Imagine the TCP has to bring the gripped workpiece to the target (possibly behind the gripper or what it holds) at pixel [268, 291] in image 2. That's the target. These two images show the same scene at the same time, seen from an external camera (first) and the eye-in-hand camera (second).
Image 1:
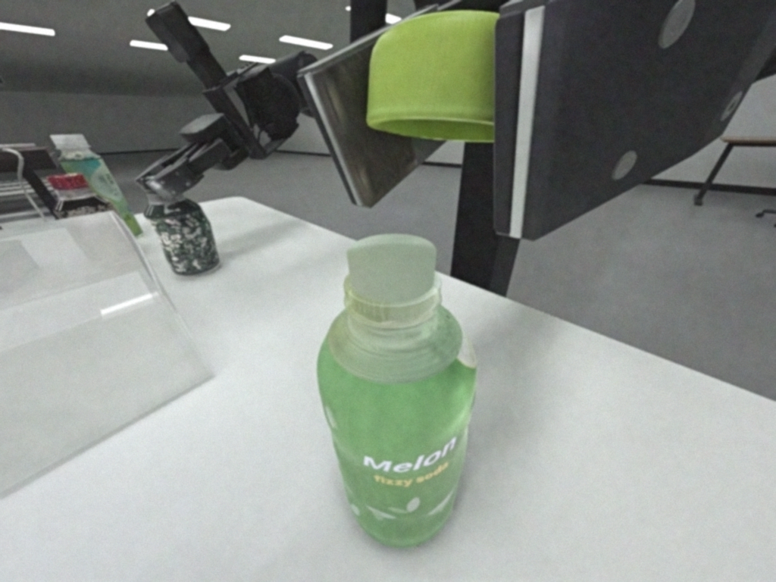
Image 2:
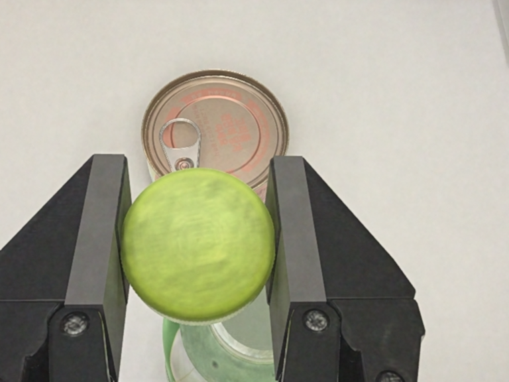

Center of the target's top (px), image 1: (391, 249)
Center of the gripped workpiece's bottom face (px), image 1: (447, 132)
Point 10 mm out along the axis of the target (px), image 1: (390, 215)
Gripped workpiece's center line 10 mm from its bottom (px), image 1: (458, 65)
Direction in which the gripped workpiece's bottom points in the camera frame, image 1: [-0.08, 0.90, 0.43]
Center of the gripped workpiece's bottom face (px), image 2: (199, 250)
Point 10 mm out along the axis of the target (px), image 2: (271, 281)
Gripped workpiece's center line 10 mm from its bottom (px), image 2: (198, 241)
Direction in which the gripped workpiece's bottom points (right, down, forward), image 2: [-0.07, 0.25, 0.97]
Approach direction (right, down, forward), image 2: [-0.06, 0.40, 0.91]
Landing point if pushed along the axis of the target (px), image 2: (201, 286)
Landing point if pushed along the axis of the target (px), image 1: (436, 268)

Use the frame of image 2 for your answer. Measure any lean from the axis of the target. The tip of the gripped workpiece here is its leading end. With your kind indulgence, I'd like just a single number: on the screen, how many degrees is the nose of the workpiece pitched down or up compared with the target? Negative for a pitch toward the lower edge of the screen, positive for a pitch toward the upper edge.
+9°

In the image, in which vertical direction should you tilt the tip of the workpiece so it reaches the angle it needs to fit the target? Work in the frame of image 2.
Down

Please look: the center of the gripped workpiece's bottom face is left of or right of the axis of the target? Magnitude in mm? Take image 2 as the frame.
Left, 16.9 mm

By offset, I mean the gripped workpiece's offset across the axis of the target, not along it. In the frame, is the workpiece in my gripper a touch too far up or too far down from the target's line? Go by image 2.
up
